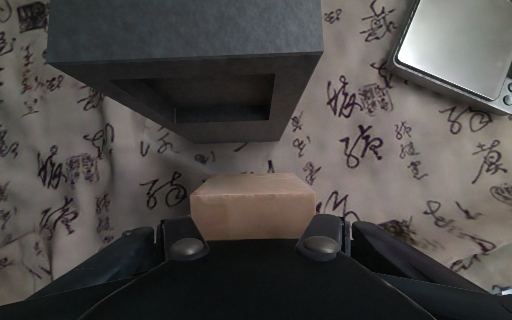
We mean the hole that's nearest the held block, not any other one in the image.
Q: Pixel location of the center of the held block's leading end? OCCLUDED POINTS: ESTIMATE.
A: (252, 181)
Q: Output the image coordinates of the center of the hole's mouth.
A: (210, 105)
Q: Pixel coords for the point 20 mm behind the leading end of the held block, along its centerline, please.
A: (253, 213)
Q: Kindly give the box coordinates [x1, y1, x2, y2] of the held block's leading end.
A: [188, 172, 316, 195]
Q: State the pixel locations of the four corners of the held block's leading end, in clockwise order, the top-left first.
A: (188, 195), (212, 174), (293, 172), (316, 192)
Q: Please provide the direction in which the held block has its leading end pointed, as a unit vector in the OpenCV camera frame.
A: [-0.02, -0.99, -0.10]
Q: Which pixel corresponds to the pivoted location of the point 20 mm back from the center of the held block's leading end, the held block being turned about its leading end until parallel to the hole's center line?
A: (253, 215)
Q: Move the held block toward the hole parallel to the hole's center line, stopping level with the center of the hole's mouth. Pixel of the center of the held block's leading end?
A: (251, 118)
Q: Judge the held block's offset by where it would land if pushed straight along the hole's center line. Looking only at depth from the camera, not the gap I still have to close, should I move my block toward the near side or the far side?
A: Toward the near side.
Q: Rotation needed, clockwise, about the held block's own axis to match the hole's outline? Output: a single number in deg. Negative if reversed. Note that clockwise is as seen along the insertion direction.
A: -1.5
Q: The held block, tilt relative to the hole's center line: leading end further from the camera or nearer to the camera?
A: Nearer
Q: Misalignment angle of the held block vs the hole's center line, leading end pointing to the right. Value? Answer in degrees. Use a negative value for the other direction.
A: -0.4
